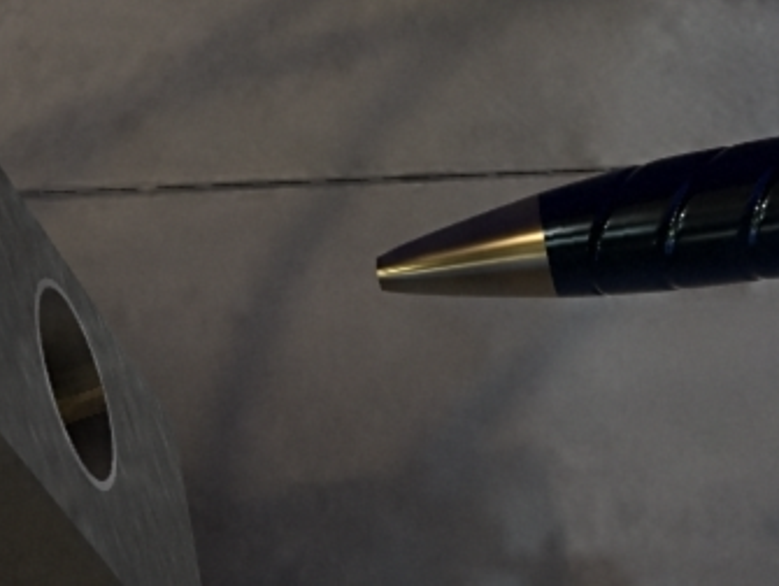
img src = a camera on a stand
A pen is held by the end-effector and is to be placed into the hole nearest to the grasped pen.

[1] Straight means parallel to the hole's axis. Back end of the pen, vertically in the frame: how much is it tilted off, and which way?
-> 9°, down

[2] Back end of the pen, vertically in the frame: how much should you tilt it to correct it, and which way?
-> 9°, up

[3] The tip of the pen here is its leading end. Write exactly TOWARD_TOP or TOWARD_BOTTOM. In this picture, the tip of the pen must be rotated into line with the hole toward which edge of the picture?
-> TOWARD_BOTTOM

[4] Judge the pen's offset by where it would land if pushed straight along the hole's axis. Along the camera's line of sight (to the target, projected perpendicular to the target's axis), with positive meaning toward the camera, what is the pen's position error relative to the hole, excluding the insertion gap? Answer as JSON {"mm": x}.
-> {"mm": -1.6}

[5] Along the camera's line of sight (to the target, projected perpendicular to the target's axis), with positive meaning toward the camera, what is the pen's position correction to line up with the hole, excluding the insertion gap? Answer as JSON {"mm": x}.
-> {"mm": 1.6}

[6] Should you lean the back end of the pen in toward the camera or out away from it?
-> away

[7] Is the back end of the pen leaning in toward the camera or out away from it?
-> toward

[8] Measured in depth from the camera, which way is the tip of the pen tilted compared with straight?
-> Away from the camera
